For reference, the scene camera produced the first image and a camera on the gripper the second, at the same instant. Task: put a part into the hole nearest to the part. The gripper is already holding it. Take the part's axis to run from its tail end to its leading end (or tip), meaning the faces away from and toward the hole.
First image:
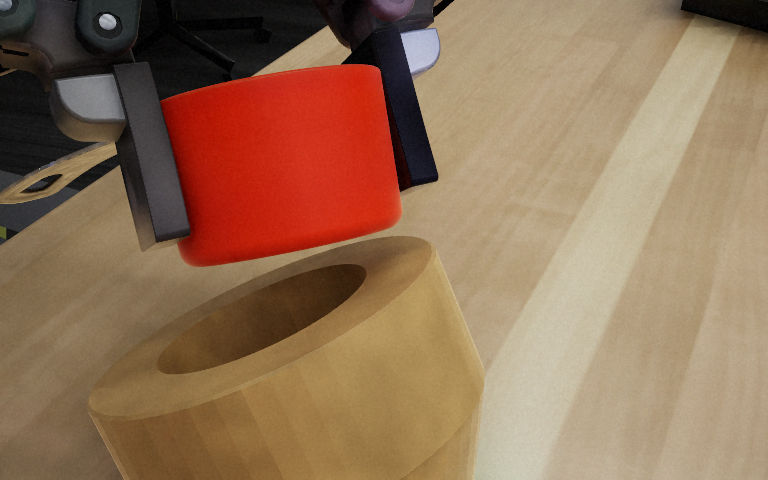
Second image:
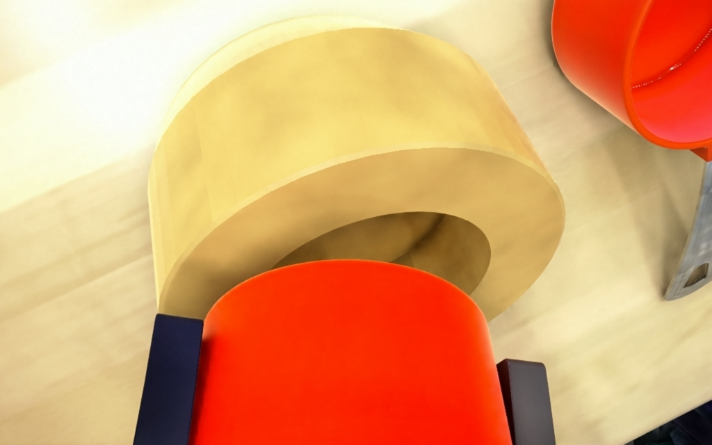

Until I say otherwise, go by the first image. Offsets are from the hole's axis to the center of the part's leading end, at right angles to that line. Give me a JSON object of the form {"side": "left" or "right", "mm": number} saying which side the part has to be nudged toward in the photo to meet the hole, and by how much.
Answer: {"side": "left", "mm": 13.5}
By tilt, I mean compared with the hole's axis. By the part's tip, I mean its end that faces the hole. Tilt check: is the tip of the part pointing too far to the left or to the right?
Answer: left
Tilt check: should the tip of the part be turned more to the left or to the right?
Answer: right
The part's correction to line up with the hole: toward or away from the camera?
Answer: Away
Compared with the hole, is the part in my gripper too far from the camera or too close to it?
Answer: It's too close to the camera.
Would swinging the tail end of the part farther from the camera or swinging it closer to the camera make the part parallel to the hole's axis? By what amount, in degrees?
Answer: 7.2 degrees closer
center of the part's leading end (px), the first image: [295, 245]
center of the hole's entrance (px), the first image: [262, 315]
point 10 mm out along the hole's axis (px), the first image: [244, 276]
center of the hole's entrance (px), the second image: [372, 292]
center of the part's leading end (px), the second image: [345, 330]
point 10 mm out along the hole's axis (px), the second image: [386, 334]
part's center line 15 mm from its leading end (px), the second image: [345, 410]
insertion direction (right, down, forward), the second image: [-0.26, -0.77, 0.58]
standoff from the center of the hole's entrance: 1.26 cm
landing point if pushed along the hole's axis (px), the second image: [329, 274]
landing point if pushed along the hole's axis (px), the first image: [317, 294]
